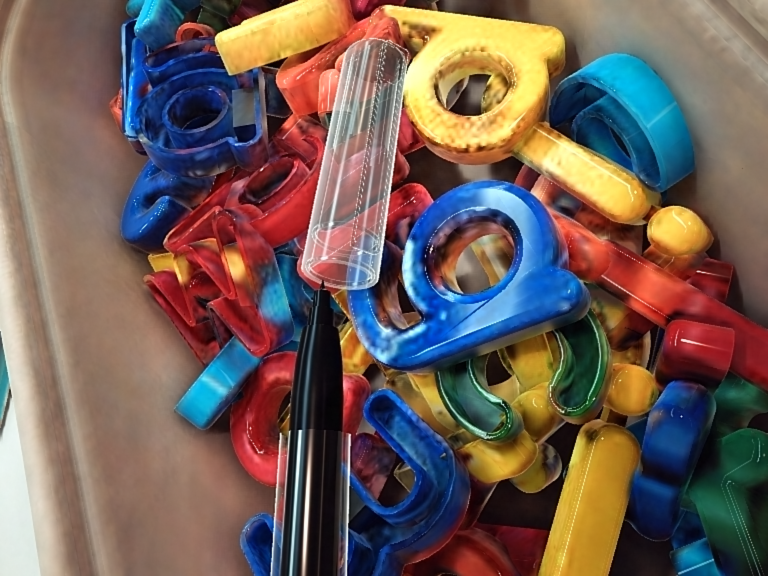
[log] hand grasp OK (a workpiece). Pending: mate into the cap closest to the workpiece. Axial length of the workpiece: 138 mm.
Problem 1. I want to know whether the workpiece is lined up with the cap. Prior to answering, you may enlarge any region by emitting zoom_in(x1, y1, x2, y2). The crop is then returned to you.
zoom_in(80, 196, 460, 576)
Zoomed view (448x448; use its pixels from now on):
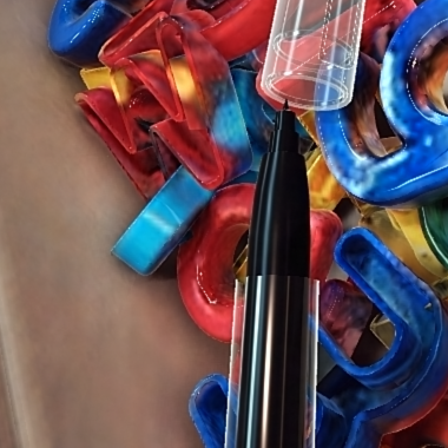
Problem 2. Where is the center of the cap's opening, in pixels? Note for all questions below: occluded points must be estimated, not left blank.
[306, 93]
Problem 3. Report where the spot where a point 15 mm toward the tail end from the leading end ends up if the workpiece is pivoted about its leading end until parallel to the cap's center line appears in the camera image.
[262, 232]
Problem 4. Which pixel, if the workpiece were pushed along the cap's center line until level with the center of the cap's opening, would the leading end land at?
[288, 85]
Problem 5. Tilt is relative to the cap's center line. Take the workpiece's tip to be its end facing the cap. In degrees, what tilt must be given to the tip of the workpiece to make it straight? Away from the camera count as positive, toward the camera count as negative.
-2°
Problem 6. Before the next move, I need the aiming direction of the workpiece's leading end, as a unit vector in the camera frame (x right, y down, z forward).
[0.00, -0.93, 0.37]
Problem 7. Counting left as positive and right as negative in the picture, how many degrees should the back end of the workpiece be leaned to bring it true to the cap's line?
7°
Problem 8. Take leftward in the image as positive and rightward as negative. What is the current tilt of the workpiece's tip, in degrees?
7°
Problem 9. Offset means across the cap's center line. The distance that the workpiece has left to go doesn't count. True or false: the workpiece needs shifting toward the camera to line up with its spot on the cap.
False
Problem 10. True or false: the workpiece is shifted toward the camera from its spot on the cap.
True
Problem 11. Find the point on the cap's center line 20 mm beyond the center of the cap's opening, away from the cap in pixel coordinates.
[276, 273]
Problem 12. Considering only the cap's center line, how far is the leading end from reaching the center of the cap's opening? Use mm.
1 mm
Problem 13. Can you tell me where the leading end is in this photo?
[286, 96]
